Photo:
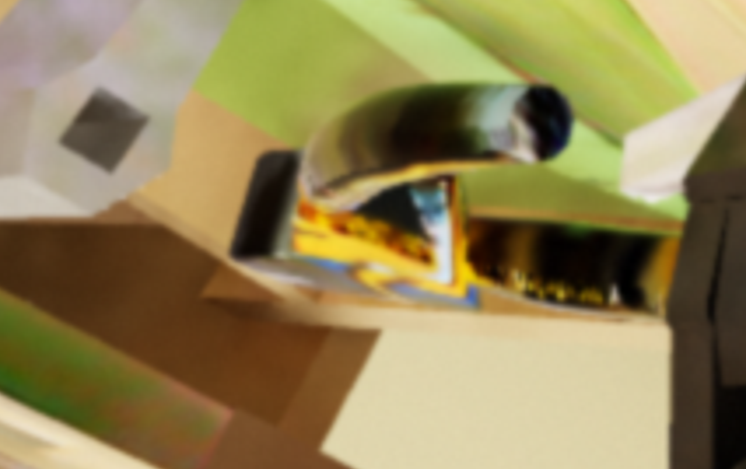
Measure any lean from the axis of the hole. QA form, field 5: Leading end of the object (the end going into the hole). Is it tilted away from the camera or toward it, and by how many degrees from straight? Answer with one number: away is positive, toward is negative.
-8.6°
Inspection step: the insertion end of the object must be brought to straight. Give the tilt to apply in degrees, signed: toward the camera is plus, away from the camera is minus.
-8.6°
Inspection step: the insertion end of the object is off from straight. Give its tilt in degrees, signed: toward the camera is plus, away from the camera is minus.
8.6°
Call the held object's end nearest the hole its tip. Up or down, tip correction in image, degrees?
Up 18.6°
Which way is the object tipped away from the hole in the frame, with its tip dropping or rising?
dropping
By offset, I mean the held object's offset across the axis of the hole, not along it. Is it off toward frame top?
No
